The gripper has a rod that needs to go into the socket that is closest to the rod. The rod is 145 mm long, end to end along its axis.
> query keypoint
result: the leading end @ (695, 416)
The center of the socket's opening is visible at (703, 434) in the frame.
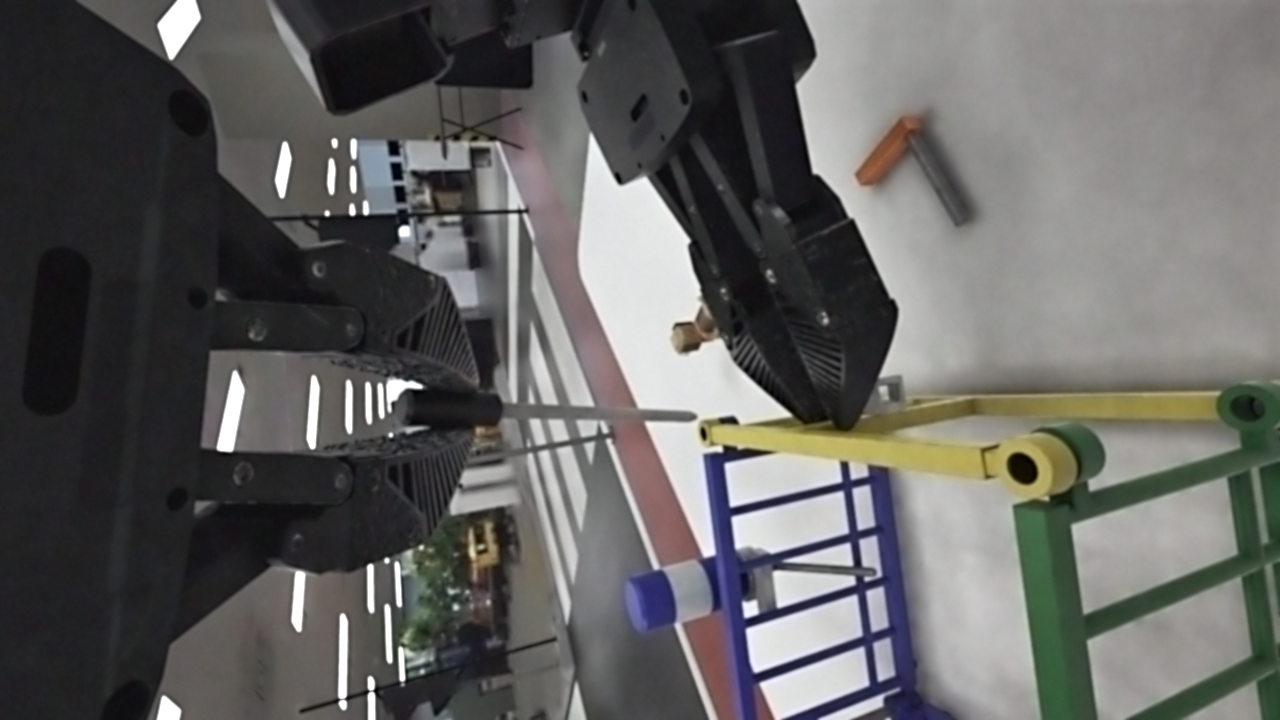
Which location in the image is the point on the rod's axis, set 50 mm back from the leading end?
(619, 414)
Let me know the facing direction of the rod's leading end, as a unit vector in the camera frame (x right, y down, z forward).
[0.73, 0.09, 0.68]
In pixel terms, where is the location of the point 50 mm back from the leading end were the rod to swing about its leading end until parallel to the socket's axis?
(598, 432)
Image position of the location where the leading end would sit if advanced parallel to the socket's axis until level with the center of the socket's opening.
(701, 415)
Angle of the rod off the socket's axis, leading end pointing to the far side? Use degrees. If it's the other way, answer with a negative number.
24.9
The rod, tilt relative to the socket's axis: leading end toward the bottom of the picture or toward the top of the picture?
down
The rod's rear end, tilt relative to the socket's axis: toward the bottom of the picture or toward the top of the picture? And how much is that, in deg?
up, 6.9°
